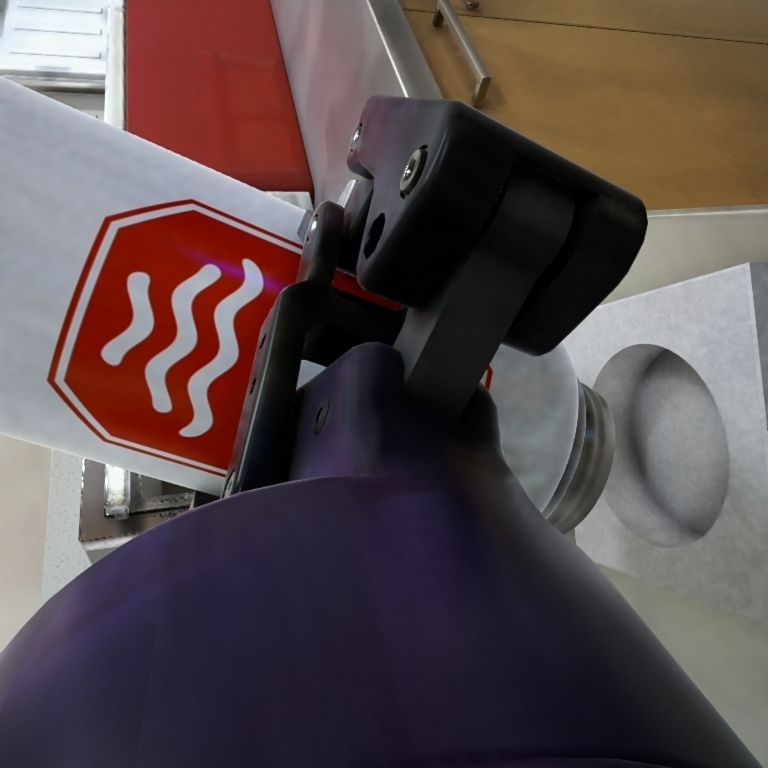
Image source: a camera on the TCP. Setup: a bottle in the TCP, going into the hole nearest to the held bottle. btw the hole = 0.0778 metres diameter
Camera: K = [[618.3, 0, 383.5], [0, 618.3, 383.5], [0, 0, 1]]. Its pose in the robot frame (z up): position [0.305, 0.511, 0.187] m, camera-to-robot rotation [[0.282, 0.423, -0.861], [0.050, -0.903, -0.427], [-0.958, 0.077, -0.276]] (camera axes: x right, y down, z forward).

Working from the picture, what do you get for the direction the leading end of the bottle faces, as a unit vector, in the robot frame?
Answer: [0.15, -0.38, -0.91]
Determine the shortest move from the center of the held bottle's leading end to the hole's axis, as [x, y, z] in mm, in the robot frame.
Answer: [-2.0, 1.0, 0.0]
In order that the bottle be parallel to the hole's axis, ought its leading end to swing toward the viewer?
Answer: yes
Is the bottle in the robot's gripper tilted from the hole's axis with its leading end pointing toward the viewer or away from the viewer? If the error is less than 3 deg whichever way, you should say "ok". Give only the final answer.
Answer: away
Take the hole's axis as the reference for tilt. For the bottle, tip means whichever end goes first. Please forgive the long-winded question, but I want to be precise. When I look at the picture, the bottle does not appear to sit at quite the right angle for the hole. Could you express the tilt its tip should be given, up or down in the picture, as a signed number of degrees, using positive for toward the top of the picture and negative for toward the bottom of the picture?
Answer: +23°
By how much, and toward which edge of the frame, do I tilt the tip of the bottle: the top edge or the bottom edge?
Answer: 23° toward the top edge
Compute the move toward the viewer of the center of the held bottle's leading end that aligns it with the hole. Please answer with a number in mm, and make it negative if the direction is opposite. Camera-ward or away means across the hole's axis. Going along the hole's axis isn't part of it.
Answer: -1.1
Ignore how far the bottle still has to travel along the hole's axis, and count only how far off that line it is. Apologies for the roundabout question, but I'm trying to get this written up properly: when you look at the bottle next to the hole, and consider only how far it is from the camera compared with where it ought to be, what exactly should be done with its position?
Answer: Move it farther from the camera
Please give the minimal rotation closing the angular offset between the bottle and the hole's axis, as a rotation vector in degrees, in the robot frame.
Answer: [22, 9, 0]
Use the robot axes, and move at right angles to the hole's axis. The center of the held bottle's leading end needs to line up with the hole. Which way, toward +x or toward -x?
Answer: -x
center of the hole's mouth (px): (646, 444)
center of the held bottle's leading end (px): (560, 461)
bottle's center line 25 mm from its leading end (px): (502, 440)
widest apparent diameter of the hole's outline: 207 px
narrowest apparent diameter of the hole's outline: 138 px
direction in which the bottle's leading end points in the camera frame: [0.90, 0.33, 0.29]
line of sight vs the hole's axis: 52 deg
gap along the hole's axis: 38.8 mm
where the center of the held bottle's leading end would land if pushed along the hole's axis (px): (649, 449)
